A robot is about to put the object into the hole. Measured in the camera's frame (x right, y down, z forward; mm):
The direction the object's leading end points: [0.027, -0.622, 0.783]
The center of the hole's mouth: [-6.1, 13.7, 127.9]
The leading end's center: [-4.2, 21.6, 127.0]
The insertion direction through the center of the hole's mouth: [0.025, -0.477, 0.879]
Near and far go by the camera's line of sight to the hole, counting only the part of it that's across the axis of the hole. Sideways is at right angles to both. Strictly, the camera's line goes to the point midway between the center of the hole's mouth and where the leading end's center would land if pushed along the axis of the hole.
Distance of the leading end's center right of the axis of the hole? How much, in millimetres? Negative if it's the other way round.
2.7

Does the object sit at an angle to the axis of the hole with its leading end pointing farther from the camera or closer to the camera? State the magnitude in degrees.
Closer, 10°

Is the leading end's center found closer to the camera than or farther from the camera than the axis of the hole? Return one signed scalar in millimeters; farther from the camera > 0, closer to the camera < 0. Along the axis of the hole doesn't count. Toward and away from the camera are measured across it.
6.3

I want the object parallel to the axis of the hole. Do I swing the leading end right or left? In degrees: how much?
Right, 1°
